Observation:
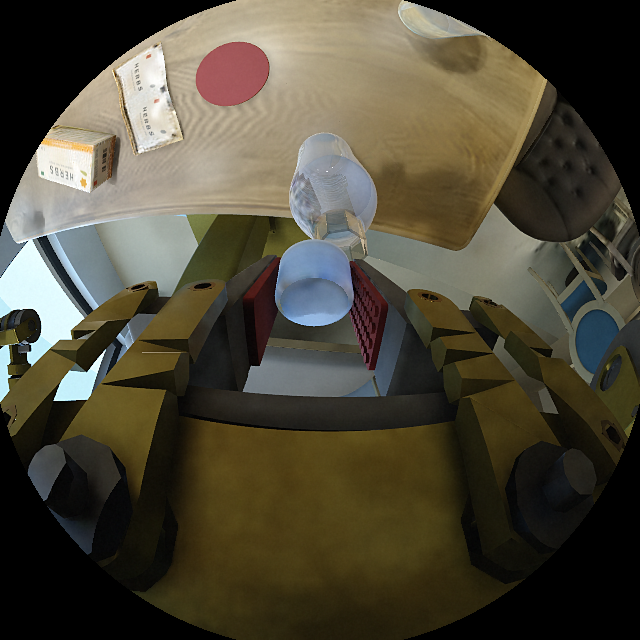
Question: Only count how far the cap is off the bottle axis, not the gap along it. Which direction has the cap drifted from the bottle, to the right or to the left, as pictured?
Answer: It has drifted to the left.
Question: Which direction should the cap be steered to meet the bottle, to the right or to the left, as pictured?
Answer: It should be steered to the right.
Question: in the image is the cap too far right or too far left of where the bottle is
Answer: too far left
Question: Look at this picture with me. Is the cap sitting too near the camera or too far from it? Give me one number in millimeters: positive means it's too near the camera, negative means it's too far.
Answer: -1.0 mm
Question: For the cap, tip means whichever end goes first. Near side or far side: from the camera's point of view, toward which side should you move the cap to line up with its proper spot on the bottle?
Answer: Near side
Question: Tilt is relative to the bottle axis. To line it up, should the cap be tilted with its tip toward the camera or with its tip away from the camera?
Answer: Tilt it 3° with its tip toward the camera.
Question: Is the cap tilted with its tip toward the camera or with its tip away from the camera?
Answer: It's tilted 3° with its tip away from the camera.
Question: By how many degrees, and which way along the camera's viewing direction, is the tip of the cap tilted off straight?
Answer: 3° away from the camera
